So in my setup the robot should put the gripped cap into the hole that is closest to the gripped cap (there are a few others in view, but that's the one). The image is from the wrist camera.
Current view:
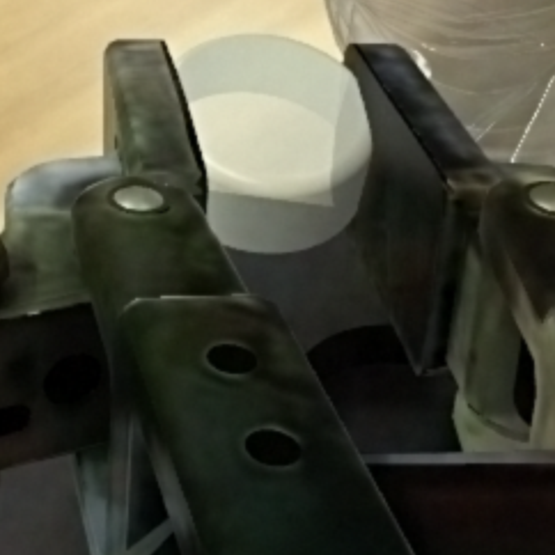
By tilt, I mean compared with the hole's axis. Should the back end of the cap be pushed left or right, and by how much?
Left, 10°
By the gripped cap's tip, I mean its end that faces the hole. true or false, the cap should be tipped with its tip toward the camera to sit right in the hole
true
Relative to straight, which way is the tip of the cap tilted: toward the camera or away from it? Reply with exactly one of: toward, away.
away
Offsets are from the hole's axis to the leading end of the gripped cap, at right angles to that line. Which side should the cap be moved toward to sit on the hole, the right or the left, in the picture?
right
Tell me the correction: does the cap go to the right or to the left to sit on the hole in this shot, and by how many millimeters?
To the right, 16 millimeters
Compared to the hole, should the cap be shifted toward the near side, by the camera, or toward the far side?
Toward the near side, 2 mm.
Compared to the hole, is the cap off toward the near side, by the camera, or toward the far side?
Toward the far side, 2 mm.
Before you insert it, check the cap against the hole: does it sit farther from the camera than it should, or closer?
Farther
